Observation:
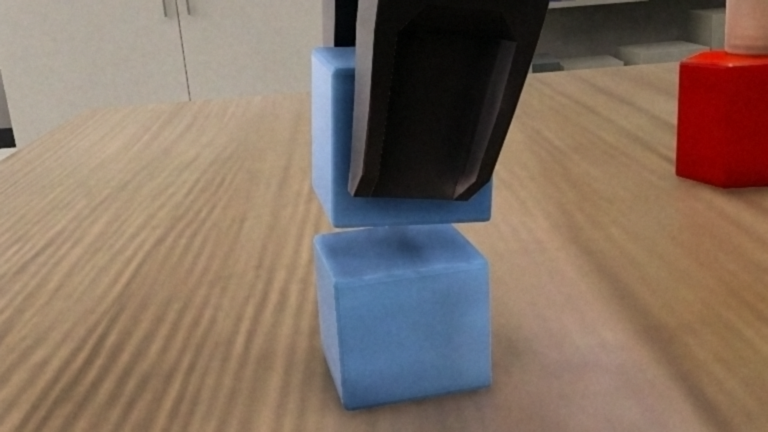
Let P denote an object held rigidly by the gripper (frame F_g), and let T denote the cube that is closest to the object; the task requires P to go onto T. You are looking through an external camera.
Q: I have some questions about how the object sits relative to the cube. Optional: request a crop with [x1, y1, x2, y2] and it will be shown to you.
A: [250, 50, 560, 360]
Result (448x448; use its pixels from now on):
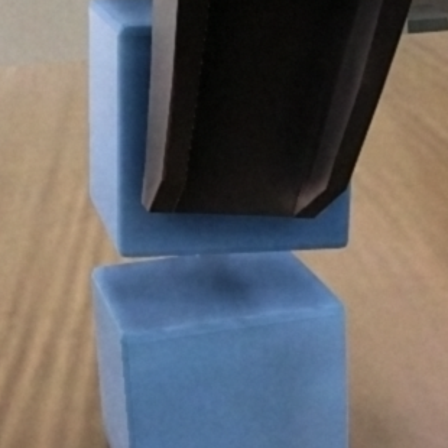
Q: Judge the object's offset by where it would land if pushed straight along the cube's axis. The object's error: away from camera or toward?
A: Toward the camera.
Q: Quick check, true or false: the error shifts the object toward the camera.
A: True
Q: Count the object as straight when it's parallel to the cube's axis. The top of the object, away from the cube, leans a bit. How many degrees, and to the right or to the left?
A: 5° to the right
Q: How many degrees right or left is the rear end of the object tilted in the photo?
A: 5° right.
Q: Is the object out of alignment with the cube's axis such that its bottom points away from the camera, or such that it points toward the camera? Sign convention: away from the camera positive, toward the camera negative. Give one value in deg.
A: 0
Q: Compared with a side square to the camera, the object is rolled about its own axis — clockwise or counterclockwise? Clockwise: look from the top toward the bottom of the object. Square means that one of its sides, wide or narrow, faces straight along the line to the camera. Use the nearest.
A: counterclockwise
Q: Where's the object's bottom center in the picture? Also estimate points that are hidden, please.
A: [210, 221]
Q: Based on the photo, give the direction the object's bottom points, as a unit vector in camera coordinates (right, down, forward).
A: [-0.02, 0.96, 0.28]
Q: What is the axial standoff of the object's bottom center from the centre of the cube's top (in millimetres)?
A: 9
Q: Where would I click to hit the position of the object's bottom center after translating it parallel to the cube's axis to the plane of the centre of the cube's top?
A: [215, 285]
